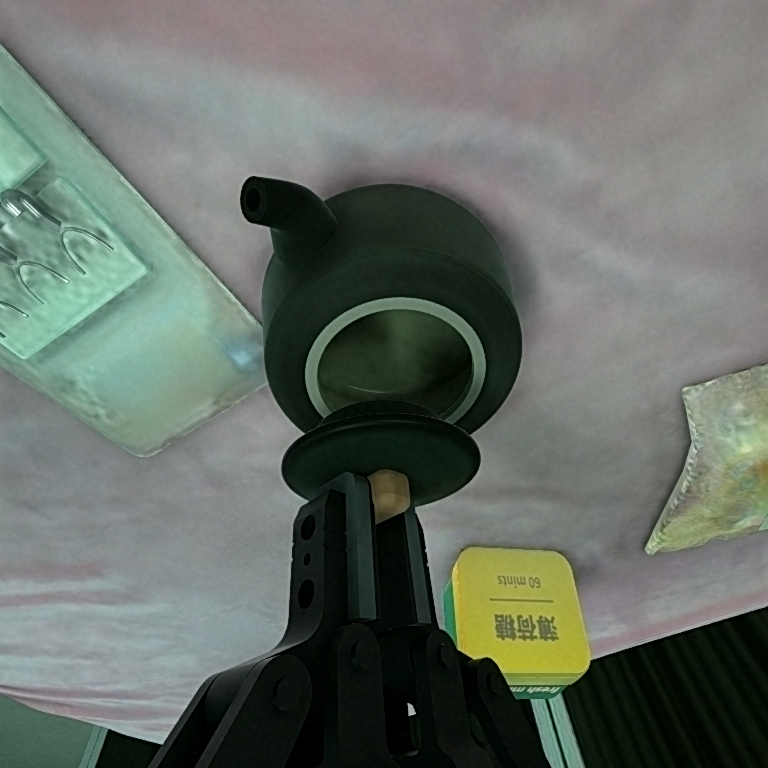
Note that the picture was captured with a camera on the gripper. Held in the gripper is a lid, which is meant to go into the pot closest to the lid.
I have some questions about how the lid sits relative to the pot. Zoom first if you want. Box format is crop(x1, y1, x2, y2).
crop(190, 250, 500, 560)
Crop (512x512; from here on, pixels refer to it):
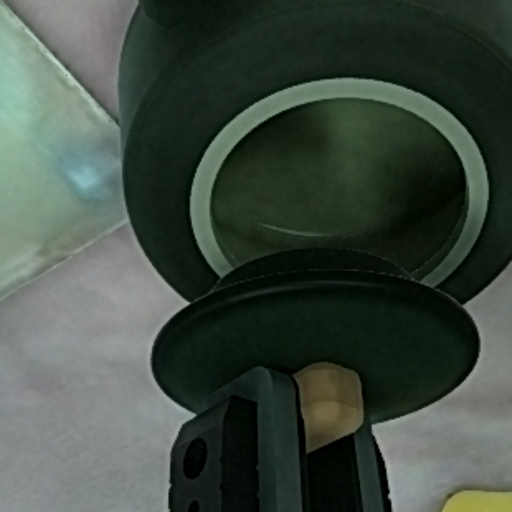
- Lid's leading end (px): (313, 309)
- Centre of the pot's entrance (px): (340, 214)
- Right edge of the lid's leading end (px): (420, 299)
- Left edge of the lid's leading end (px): (206, 318)
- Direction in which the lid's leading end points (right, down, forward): [-0.06, -0.79, 0.61]
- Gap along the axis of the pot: 11 mm
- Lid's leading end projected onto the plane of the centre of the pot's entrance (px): (310, 271)

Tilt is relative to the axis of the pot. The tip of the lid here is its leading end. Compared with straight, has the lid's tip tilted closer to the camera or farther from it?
Closer to the camera.

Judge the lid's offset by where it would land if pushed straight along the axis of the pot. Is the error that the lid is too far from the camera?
Yes

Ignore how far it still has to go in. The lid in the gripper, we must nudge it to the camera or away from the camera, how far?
To the camera, 14 mm.
